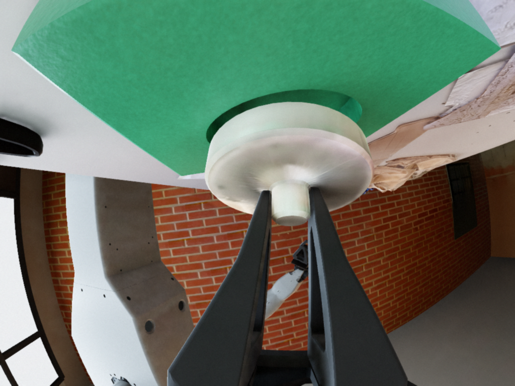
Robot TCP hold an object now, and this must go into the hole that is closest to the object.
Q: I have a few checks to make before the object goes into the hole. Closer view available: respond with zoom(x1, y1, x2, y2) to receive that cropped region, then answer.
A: zoom(130, 0, 430, 300)
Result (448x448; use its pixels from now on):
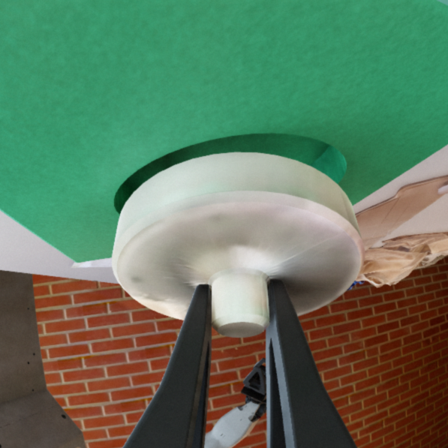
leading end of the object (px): (237, 240)
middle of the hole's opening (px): (232, 194)
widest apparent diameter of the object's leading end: 236 px
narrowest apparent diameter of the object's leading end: 144 px
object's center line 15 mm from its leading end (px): (239, 286)
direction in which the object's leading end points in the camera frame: [0.03, -0.89, 0.45]
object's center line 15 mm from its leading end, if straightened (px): (246, 291)
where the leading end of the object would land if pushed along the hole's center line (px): (228, 194)

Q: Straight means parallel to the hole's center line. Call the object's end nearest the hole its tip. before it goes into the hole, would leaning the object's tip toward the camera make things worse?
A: no

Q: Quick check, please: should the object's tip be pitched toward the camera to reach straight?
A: Yes

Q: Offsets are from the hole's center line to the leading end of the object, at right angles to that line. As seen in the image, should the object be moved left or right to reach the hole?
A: Right

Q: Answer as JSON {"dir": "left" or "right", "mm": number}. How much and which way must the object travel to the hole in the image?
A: {"dir": "right", "mm": 1.0}

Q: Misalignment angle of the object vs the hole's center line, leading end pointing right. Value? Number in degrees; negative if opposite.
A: 6

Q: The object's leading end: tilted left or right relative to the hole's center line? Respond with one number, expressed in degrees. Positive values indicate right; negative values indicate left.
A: 6

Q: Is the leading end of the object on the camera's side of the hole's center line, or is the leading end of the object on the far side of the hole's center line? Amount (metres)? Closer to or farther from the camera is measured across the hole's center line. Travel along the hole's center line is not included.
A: 0.0003 m to the camera's side
